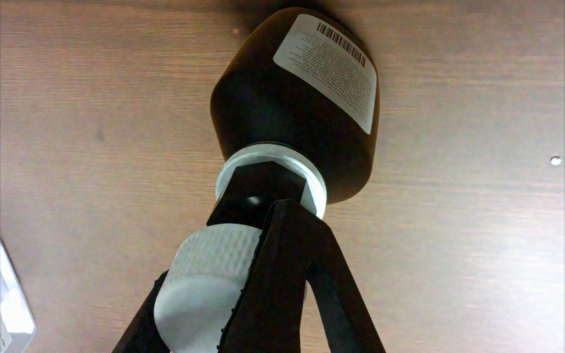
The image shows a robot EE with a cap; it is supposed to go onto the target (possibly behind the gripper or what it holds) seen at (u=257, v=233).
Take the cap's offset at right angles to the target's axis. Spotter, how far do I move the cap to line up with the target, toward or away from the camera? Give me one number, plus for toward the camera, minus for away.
+2.8 mm
